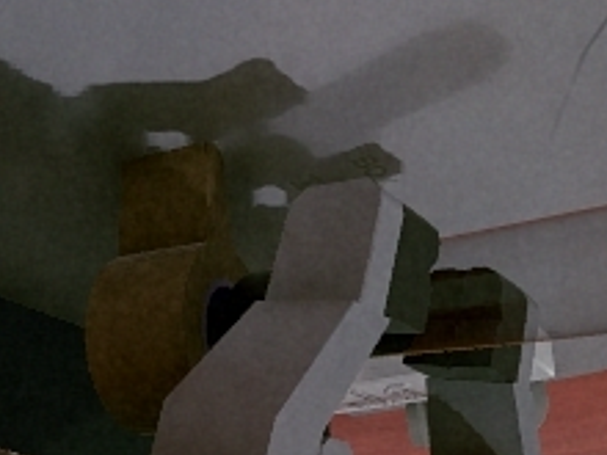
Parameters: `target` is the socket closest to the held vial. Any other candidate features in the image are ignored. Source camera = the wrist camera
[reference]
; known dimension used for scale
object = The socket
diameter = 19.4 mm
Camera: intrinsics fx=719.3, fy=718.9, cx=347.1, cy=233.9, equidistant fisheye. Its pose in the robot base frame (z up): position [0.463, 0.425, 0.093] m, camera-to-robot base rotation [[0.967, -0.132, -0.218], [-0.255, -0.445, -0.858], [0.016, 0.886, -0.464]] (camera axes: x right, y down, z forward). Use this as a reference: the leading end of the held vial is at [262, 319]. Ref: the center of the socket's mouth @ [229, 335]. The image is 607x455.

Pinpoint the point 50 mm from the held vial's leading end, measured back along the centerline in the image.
[498, 286]
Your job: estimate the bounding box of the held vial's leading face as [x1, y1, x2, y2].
[226, 271, 296, 367]
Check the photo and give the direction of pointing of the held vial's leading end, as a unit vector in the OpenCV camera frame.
[-0.77, 0.17, 0.62]
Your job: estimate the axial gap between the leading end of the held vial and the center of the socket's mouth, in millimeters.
7.6 mm
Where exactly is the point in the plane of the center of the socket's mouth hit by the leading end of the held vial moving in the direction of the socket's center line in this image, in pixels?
[227, 323]
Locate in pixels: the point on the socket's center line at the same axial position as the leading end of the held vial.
[265, 330]
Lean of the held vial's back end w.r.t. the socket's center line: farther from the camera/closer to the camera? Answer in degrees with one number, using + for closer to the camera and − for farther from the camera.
23.3
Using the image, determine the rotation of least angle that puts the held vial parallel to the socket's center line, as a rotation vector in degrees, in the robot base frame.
[0, 9, -22]
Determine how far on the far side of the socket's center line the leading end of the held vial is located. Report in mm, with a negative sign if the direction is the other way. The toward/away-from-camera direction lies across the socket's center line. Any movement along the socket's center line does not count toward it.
-0.3
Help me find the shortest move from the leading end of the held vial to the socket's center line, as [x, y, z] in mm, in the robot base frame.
[0.1, -1.1, 2.0]
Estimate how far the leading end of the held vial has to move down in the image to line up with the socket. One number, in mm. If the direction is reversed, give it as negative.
2.3
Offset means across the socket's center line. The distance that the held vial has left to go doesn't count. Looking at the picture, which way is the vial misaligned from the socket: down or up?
Up
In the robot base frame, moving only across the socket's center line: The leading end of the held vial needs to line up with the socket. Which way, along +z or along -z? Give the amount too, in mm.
+z, 2.0 mm
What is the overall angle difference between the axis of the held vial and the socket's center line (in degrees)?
23.3°
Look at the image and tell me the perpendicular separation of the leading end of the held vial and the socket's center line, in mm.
2.3 mm
